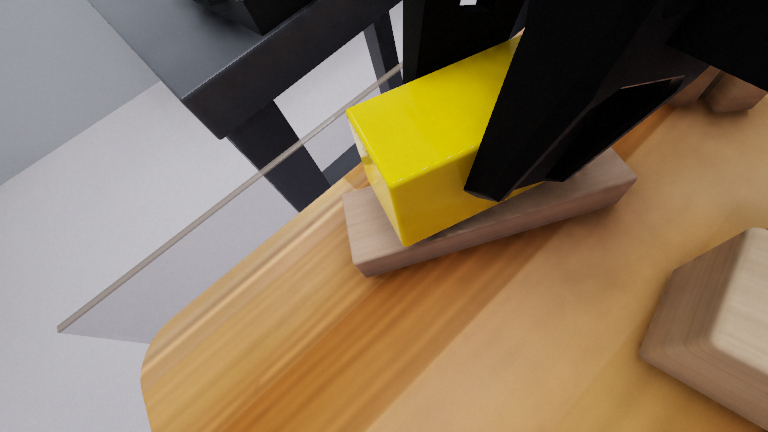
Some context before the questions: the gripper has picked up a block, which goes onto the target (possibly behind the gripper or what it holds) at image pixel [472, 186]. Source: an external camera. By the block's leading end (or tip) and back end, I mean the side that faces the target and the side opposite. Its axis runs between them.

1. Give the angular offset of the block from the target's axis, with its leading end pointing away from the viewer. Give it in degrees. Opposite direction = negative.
-3

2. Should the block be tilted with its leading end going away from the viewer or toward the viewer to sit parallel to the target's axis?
away

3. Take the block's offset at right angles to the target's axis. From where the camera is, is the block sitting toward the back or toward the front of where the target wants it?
back

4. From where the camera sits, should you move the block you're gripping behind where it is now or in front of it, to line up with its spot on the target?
In front

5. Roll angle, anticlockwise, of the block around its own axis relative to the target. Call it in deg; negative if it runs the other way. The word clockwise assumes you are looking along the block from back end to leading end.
11

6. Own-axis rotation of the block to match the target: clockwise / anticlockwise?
clockwise

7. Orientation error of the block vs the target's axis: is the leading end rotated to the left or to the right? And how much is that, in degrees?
left, 3 degrees

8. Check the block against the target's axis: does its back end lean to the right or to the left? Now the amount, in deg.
right, 3 degrees

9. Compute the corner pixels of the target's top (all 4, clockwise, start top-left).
[339, 193], [584, 113], [642, 178], [351, 266]

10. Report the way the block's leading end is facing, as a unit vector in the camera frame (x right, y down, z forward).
[0.17, 0.52, 0.84]

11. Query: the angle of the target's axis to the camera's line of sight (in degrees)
34 degrees

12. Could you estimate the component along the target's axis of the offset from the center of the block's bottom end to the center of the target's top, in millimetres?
3 mm

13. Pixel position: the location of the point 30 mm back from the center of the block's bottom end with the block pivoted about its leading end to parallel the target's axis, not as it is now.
[472, 96]

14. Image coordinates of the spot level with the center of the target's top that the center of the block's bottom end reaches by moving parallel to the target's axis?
[469, 177]
